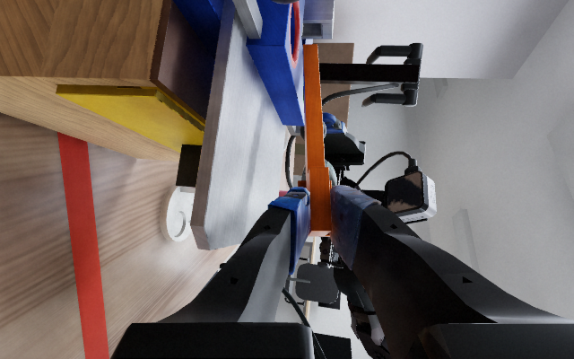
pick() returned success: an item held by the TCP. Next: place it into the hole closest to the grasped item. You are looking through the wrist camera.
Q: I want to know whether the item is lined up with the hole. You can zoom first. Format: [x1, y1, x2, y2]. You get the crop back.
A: [260, 0, 380, 120]
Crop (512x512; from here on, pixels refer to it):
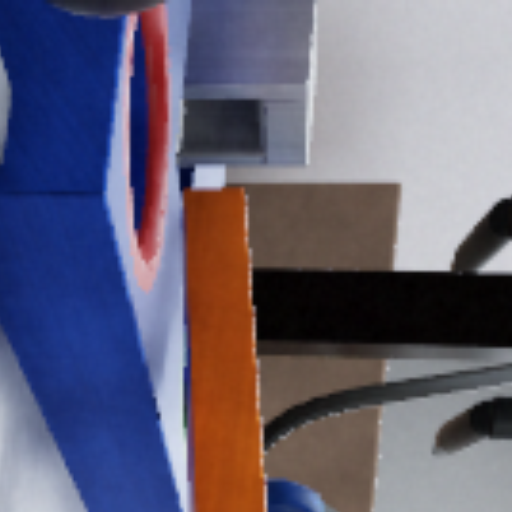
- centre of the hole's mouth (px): (217, 127)
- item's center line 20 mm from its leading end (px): (216, 329)
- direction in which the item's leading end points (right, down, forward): [0.00, -0.96, 0.29]
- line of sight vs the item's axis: 47.4 degrees

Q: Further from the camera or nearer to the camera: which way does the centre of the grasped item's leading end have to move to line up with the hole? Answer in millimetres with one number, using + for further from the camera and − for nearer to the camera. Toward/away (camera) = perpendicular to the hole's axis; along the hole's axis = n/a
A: 1.7

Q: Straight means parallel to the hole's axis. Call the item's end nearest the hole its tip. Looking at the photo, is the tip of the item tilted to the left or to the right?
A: To the left.

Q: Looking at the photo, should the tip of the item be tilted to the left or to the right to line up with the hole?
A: To the right.

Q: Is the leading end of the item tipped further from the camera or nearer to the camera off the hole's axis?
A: further

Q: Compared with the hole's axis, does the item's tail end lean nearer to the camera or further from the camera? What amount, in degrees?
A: nearer, 8.7 degrees
